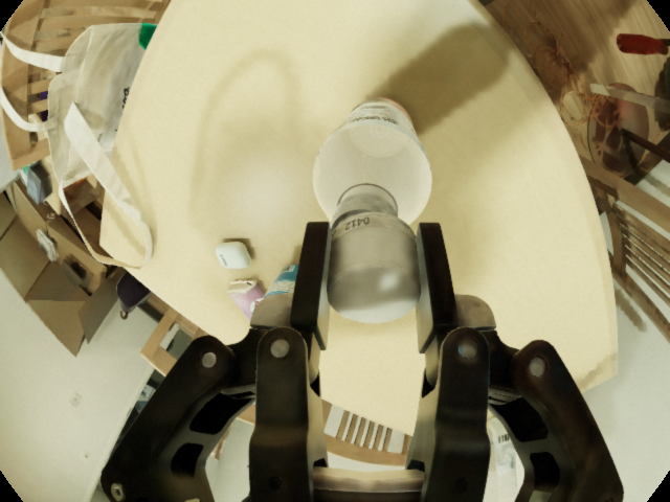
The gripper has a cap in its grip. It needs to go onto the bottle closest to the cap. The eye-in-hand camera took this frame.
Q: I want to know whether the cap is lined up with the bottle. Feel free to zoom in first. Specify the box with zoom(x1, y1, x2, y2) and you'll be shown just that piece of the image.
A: zoom(290, 180, 450, 340)
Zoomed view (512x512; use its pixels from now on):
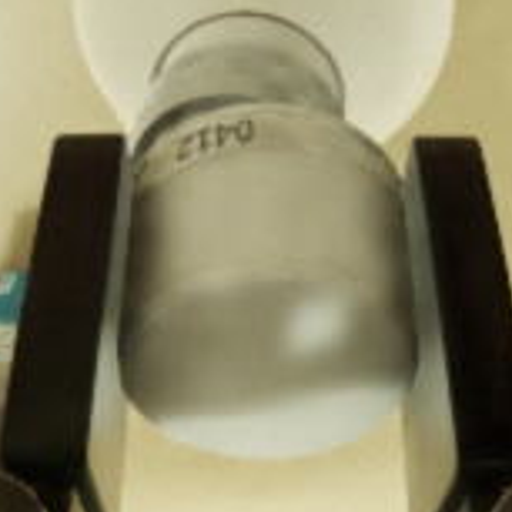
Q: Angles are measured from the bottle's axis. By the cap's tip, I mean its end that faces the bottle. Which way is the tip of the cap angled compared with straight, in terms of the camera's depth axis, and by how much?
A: Toward the camera, 5°
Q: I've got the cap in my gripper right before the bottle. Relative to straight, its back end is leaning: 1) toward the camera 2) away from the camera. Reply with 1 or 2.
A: 2
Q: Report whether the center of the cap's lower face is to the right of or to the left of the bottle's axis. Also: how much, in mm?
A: right, 4 mm
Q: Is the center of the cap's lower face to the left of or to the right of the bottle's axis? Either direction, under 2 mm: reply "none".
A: right
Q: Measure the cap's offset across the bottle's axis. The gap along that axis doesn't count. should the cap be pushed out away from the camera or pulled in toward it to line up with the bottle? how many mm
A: pulled in toward the camera, 1 mm
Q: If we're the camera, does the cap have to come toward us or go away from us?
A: toward us
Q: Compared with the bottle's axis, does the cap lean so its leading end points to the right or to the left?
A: left
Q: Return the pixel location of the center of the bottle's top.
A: [233, 188]
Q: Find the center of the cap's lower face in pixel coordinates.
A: [265, 218]
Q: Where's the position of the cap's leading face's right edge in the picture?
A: [403, 229]
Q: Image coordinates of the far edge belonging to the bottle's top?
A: [223, 270]
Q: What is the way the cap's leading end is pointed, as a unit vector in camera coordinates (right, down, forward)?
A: [0.09, -0.68, 0.73]
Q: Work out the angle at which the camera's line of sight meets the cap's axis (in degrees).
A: 42°
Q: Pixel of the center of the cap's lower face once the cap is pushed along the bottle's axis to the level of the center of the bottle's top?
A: [267, 201]
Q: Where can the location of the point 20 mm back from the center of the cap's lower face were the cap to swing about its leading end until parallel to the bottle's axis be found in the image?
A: [251, 340]
